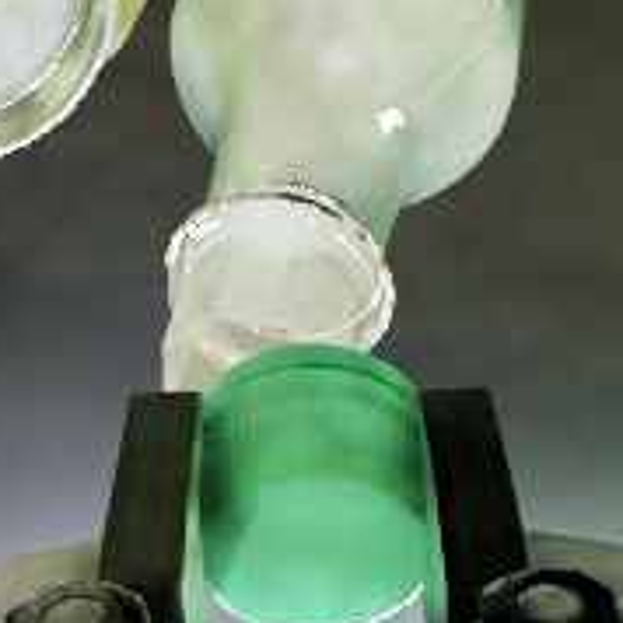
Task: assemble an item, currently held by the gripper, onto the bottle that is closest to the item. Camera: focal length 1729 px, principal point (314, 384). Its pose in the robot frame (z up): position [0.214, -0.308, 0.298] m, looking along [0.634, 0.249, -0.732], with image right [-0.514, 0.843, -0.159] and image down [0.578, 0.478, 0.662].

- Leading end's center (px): (311, 431)
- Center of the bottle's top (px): (251, 383)
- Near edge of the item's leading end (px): (335, 343)
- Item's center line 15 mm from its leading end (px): (313, 533)
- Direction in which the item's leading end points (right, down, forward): [-0.01, -0.66, 0.75]
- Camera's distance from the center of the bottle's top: 18.8 cm
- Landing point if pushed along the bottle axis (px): (319, 400)
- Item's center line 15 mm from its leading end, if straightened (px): (288, 533)
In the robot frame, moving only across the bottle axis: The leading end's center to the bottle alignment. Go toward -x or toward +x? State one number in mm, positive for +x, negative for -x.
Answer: 3
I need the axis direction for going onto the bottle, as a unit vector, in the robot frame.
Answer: [0.00, 0.00, -1.00]
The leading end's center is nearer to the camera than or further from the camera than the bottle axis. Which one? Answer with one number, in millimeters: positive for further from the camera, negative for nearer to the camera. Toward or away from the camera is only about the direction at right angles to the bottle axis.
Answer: 0
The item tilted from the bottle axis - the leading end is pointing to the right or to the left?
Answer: Left
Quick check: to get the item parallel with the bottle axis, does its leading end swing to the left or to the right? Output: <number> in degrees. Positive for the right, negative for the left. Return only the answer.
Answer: 10
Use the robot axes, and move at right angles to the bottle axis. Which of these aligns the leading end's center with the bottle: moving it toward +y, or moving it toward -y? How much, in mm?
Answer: -y, 7 mm
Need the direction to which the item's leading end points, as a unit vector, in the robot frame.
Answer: [0.10, -0.14, -0.99]
